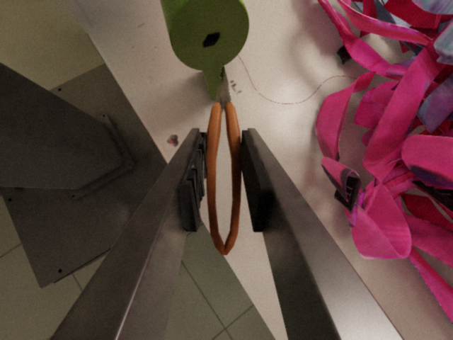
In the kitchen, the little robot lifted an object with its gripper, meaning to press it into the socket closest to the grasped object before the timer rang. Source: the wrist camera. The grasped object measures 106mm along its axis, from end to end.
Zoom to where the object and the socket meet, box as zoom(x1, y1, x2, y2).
zoom(170, 10, 280, 120)
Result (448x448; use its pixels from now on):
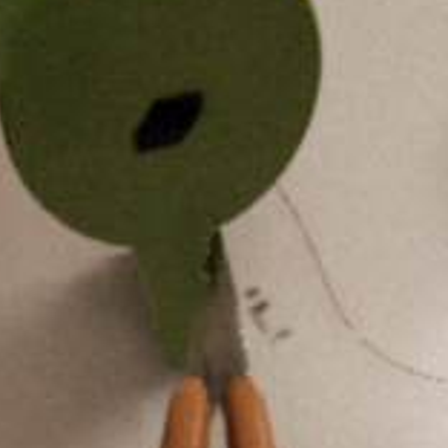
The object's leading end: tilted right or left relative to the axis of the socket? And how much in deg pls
Right, 14°
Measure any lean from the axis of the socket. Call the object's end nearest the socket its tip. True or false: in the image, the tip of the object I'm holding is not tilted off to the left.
True
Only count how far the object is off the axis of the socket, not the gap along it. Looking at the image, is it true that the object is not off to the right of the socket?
No
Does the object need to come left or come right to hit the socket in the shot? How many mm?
Left, 2.7 mm
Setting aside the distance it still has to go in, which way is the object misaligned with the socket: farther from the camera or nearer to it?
Farther
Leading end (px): [216, 219]
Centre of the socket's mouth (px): [167, 123]
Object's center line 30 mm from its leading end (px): [218, 413]
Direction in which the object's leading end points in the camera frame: [-0.01, -0.99, 0.14]
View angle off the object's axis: 49°
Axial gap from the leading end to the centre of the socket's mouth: 10.8 mm
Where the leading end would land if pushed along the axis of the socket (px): [197, 156]
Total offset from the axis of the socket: 7.3 mm
